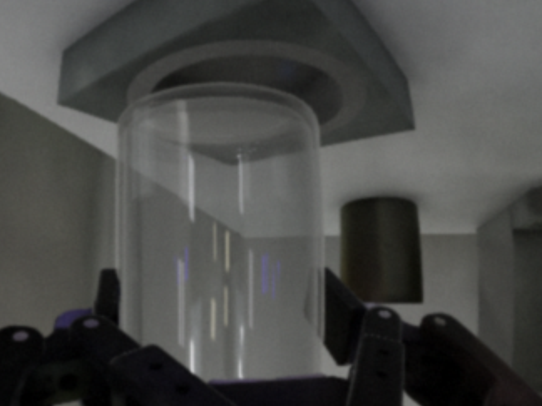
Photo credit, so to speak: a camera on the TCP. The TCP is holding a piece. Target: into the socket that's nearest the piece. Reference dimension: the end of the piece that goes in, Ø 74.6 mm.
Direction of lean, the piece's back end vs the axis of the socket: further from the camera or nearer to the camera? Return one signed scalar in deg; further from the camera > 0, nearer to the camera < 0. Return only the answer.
+6
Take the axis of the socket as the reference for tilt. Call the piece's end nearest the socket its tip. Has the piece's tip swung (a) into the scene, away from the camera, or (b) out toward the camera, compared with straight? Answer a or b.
b
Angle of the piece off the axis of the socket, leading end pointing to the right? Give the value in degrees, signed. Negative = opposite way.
-1
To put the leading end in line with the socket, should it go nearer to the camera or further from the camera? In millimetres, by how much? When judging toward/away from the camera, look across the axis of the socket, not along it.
6.1 mm further
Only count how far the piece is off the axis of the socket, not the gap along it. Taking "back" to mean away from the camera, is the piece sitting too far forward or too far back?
too far forward
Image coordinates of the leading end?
[217, 114]
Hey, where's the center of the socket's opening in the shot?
[246, 105]
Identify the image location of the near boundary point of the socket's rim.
[248, 54]
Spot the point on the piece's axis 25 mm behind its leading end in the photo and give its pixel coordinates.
[219, 179]
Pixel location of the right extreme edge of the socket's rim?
[341, 107]
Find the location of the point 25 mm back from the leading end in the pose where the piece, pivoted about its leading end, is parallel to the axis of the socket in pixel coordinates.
[217, 177]
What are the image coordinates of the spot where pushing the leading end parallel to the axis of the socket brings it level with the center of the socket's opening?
[216, 99]
